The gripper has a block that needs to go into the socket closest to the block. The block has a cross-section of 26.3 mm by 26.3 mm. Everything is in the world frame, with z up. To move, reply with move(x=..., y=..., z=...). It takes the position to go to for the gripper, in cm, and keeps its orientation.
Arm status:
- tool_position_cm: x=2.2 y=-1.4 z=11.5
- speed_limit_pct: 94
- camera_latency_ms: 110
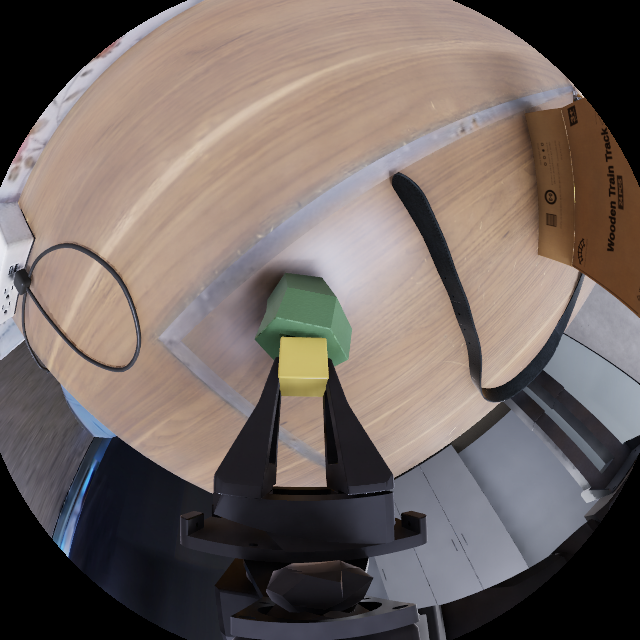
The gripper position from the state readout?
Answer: x=2.2 y=-1.4 z=11.5
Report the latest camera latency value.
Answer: 110 ms
